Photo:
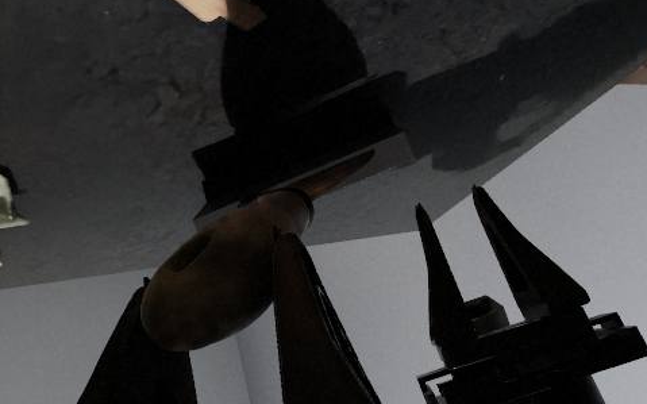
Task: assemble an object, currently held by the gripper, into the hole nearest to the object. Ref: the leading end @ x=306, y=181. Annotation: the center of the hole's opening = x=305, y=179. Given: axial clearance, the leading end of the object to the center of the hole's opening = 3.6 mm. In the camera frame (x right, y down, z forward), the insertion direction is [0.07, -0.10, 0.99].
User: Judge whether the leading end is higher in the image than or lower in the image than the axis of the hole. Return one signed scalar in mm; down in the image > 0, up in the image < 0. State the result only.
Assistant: +0.4

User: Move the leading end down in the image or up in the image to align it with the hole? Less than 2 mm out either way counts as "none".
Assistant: none

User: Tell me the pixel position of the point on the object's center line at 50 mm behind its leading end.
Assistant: x=294, y=196

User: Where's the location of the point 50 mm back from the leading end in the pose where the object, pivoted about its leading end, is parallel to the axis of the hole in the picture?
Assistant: x=305, y=203

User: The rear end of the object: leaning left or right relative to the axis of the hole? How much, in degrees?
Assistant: left, 5.3 deg

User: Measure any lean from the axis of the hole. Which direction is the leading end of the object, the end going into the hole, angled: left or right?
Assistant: right

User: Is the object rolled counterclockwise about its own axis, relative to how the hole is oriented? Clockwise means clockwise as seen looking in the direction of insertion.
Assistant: yes

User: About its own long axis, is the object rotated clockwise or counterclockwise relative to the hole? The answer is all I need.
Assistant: counterclockwise

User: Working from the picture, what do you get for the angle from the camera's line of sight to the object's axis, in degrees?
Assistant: 9.5 deg

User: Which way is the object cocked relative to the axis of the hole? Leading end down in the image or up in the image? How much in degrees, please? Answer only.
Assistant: down, 3.2 deg

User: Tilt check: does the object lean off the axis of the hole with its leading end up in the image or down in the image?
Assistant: down

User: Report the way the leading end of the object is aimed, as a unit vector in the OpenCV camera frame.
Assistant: [0.16, -0.05, 0.99]

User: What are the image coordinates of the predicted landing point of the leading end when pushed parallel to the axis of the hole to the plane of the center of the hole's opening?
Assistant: x=306, y=180
